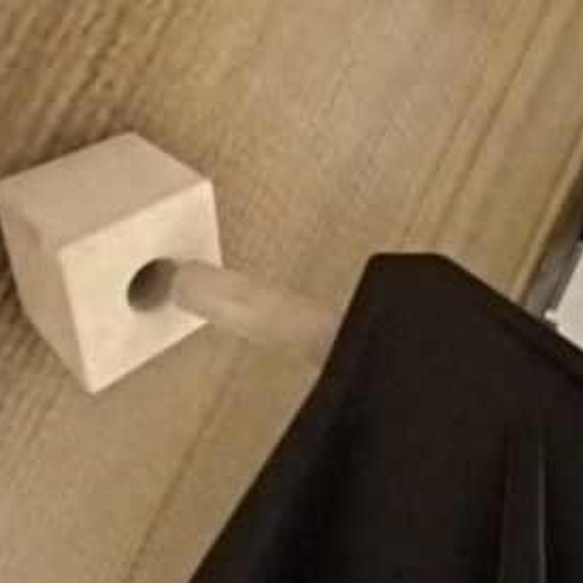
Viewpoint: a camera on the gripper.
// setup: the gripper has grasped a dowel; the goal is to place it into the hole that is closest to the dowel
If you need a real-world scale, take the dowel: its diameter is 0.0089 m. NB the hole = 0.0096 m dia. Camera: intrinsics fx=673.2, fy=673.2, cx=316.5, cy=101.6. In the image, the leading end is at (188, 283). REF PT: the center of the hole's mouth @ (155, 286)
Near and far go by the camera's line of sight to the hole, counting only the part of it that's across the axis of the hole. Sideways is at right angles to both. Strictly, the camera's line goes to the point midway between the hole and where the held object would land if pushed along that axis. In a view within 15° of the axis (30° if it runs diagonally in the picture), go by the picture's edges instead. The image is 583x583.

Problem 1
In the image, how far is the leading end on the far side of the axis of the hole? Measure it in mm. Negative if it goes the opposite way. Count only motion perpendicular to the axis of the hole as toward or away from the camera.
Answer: 4.4
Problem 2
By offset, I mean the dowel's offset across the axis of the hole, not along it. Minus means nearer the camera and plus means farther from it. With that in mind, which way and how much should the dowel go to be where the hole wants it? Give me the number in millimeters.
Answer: -4.4 mm
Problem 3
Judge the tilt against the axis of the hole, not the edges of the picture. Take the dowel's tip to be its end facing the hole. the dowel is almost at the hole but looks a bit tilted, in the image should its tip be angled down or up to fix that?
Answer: its tip should be angled up.
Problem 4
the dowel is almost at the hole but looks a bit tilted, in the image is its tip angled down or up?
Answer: its tip is angled down.
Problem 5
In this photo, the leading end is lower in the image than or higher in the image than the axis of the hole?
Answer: Higher
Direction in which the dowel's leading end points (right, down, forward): [-0.79, -0.10, 0.60]
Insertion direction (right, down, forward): [-0.69, -0.29, 0.66]
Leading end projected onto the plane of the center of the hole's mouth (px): (184, 280)
